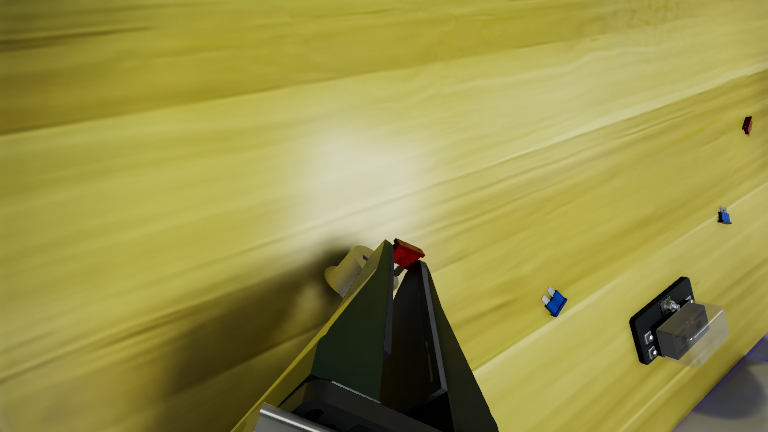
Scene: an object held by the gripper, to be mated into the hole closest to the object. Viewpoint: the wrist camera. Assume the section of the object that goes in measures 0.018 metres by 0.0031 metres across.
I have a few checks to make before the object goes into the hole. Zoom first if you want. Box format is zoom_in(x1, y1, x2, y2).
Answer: zoom_in(340, 230, 440, 330)
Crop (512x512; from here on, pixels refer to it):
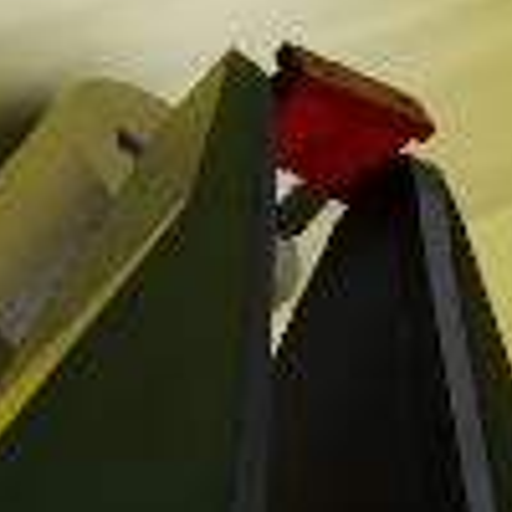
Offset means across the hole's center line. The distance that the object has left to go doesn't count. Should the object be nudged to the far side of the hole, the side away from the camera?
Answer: Yes
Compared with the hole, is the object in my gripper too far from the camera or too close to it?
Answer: It's too close to the camera.
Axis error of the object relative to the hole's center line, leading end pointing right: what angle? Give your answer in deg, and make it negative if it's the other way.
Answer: 1
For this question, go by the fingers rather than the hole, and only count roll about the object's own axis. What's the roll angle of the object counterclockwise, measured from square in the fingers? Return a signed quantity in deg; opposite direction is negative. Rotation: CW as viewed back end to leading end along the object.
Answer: 21
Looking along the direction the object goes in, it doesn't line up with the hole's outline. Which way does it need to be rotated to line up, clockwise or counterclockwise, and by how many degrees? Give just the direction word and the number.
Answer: clockwise 21
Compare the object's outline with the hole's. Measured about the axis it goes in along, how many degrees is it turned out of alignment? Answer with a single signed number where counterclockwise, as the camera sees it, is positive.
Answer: +21 degrees
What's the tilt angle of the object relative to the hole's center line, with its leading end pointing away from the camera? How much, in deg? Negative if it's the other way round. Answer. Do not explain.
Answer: 3
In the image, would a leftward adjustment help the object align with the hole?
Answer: Yes
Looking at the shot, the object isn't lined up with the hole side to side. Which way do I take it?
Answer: Left
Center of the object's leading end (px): (243, 223)
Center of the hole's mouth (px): (188, 182)
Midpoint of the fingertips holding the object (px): (263, 194)
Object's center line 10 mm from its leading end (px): (304, 153)
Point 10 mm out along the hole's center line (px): (245, 118)
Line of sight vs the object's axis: 65°
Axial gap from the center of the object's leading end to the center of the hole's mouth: 6 mm
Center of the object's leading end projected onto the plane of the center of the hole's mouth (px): (205, 265)
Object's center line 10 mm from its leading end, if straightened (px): (307, 154)
